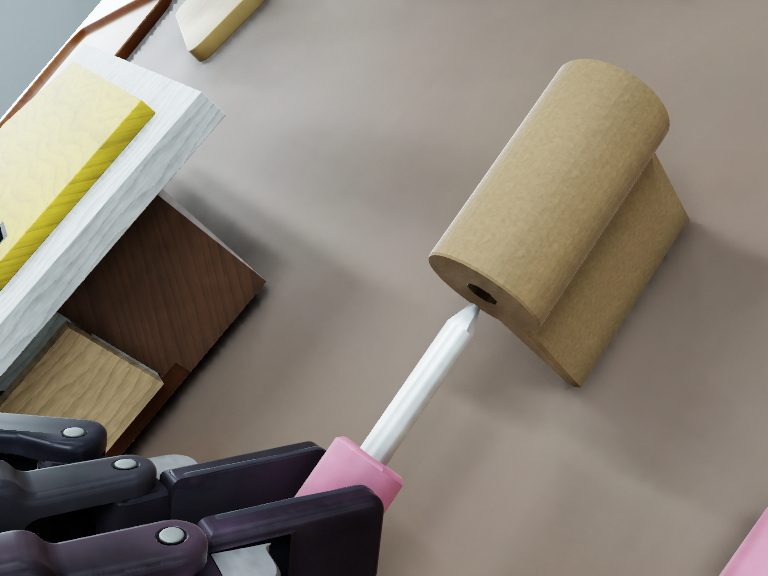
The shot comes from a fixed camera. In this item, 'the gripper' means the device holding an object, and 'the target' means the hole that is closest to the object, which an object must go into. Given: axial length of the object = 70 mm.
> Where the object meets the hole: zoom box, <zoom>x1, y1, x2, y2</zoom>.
<zoom>380, 250, 560, 430</zoom>
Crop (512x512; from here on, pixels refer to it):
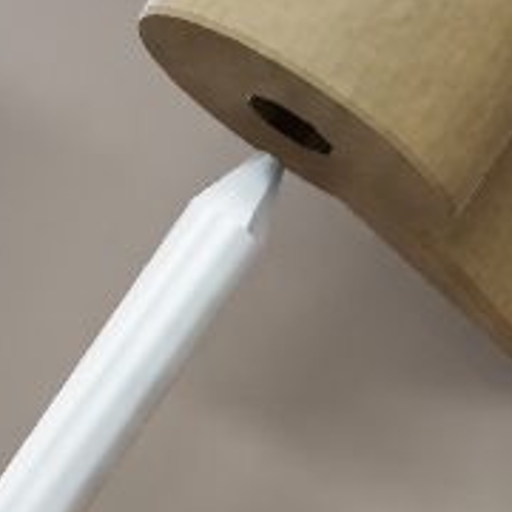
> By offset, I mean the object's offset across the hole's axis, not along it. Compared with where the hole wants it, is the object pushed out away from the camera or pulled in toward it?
Pushed out
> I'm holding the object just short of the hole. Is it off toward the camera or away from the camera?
It's off away from the camera.
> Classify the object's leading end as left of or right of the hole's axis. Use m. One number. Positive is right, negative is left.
0.000
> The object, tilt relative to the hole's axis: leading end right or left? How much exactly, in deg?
0°
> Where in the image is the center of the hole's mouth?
(289, 124)
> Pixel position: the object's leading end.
(273, 158)
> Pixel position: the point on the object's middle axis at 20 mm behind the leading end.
(137, 357)
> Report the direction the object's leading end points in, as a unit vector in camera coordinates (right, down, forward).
[0.57, -0.80, 0.17]
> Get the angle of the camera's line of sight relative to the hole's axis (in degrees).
77
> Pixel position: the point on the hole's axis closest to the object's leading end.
(273, 148)
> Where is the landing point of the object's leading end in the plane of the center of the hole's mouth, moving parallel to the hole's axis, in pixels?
(289, 134)
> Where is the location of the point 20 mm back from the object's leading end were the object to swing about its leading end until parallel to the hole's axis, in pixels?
(138, 357)
